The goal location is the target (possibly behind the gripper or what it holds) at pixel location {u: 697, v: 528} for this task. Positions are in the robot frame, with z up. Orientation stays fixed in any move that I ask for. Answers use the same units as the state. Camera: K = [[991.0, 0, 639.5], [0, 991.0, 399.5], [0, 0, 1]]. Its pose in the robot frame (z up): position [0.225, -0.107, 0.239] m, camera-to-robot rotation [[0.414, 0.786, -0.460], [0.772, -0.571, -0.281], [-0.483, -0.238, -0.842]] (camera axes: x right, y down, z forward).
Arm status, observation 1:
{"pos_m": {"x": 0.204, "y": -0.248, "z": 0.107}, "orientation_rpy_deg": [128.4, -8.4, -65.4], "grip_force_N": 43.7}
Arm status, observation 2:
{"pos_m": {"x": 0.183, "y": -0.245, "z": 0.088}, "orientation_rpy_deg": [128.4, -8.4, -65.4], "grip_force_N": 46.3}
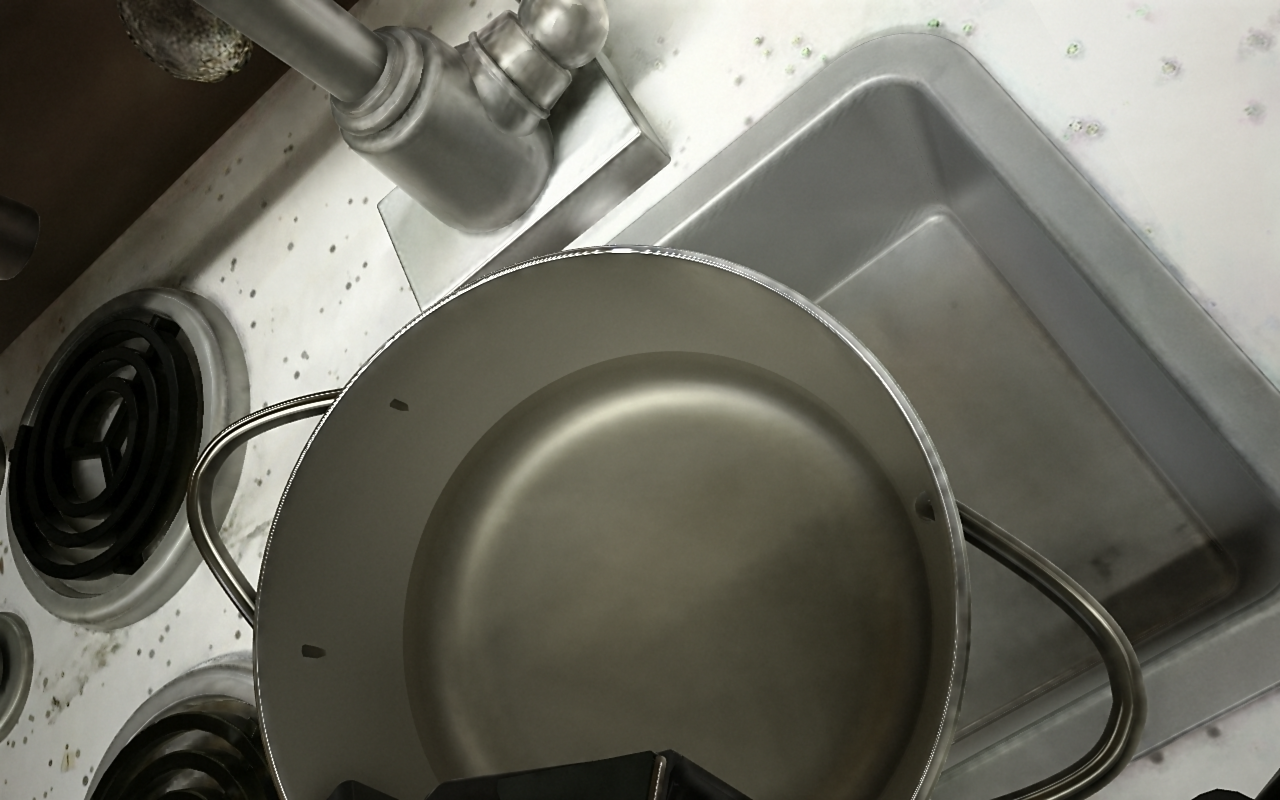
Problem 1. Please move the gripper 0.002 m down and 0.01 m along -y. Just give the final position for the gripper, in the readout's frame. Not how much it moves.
{"x": 0.183, "y": -0.255, "z": 0.086}
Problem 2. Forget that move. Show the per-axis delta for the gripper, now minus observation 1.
{"x": -0.021, "y": 0.003, "z": -0.019}
